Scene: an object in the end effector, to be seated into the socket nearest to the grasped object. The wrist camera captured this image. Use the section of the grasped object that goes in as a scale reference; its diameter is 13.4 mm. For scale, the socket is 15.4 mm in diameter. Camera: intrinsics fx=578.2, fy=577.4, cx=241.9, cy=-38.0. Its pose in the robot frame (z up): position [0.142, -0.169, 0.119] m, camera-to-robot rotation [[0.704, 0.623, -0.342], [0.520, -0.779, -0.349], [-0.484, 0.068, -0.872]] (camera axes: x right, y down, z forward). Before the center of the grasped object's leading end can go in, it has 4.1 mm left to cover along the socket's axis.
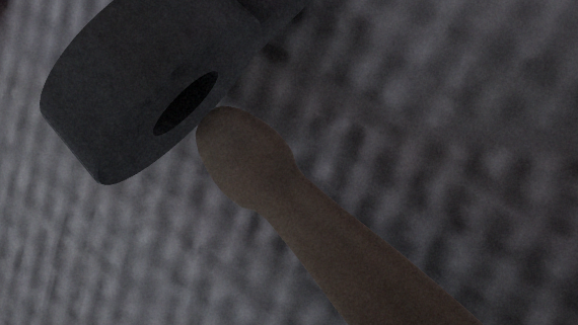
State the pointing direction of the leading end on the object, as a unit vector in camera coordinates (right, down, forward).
[-0.72, -0.64, 0.28]

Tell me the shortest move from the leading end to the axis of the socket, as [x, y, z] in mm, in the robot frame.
[0.0, -0.8, 0.4]

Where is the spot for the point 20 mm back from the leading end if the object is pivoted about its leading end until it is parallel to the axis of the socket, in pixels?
(288, 203)

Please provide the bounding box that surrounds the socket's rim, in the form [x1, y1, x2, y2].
[153, 71, 218, 135]

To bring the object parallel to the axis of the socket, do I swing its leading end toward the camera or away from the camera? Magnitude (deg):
4° away

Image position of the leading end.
(205, 116)

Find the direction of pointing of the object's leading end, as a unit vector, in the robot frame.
[-1.00, 0.02, 0.06]

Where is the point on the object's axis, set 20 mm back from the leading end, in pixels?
(289, 201)

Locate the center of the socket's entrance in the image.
(186, 103)

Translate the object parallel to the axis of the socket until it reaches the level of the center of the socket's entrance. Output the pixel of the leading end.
(189, 99)

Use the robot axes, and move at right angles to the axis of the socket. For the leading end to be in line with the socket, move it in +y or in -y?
-y

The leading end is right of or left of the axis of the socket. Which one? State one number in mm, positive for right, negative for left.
+0.8

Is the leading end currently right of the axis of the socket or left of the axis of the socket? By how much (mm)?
0.8 mm right

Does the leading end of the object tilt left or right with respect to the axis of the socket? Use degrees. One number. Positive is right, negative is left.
-1

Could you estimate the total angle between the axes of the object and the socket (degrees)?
4
